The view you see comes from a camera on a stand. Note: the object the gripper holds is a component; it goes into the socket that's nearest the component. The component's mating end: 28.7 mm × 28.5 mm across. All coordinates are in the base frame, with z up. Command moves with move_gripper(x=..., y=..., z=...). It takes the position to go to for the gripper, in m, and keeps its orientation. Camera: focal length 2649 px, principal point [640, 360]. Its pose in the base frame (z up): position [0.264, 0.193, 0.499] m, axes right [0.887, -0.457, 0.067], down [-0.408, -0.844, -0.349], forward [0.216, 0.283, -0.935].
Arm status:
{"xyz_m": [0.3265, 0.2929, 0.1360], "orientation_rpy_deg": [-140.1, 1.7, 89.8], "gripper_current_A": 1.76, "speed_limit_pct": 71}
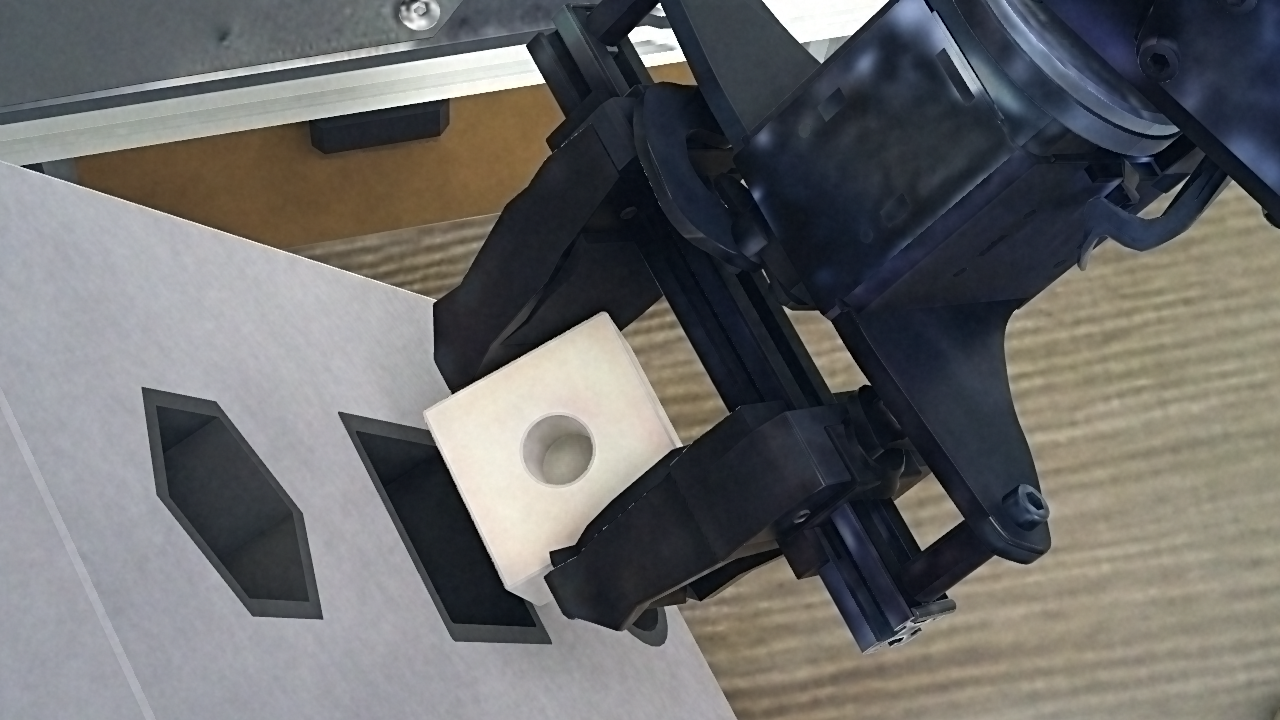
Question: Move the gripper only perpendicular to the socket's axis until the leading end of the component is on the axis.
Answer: move_gripper(x=0.3266, y=0.2932, z=0.1358)
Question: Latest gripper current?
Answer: 1.76 A
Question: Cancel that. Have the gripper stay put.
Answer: move_gripper(x=0.3265, y=0.2929, z=0.1360)
